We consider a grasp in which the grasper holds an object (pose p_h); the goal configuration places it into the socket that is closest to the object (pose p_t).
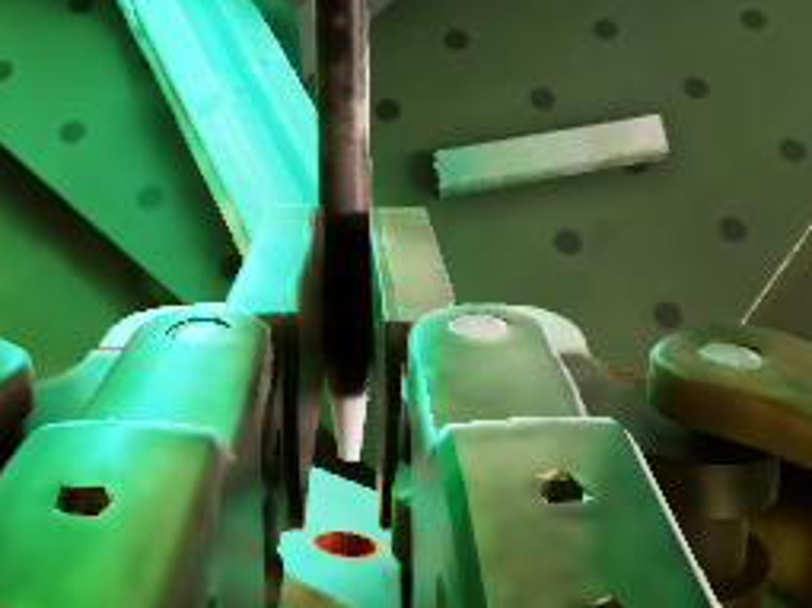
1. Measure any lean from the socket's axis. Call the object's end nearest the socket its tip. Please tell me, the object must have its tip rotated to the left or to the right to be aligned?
To the left.
